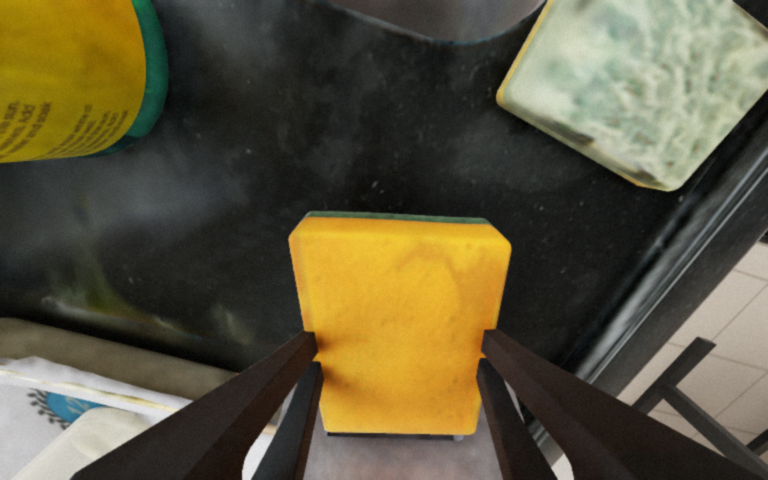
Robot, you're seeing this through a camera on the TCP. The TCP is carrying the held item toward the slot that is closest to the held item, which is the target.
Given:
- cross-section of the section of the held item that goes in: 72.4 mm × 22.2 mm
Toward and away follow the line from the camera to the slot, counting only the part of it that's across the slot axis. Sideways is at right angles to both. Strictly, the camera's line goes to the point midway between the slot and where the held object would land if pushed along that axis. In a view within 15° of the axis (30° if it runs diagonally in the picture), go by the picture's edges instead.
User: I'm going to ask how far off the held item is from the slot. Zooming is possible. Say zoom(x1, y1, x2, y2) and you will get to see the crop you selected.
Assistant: zoom(280, 120, 640, 480)
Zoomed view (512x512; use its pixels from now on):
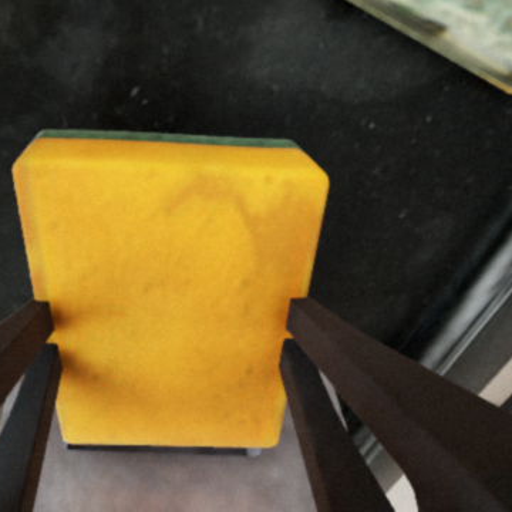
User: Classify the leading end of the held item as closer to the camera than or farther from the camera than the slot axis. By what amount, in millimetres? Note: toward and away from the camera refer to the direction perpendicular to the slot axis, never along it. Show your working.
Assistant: Leading end at (168, 415), slot at (161, 415)
Gap along the axis ≈ 12.4 mm
Pushed straight in, it lands at (165, 425)
Its miss has a component of 7.6 px closer to the camera
Scale that way ≈ 2.95 px/mm
Offset = 7.6 / 2.95 = 2.6 mm
So: closer, 2.6 mm
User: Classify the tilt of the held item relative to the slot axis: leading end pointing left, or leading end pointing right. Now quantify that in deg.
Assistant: right, 9°
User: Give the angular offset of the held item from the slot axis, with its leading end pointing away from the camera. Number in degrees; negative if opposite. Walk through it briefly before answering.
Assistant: Leading end at (168, 415)
50 mm back along its center line: (170, 312)
If it were straight, that would be at (186, 358)
The difference has a component of 39.6 px farther from the camera
At about 3.4 px/mm, that's 39.6 / 3.4 = 11.6 mm
Its back end leans asin(11.6 / 50) = 13° that way, so its leading end points closer to the camera
So: -13
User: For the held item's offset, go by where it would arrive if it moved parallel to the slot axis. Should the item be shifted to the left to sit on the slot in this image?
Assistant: Yes
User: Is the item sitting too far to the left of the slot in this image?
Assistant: No
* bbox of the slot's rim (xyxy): [59, 377, 262, 457]
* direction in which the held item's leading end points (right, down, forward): [0.01, 0.90, 0.43]
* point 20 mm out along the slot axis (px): (166, 397)
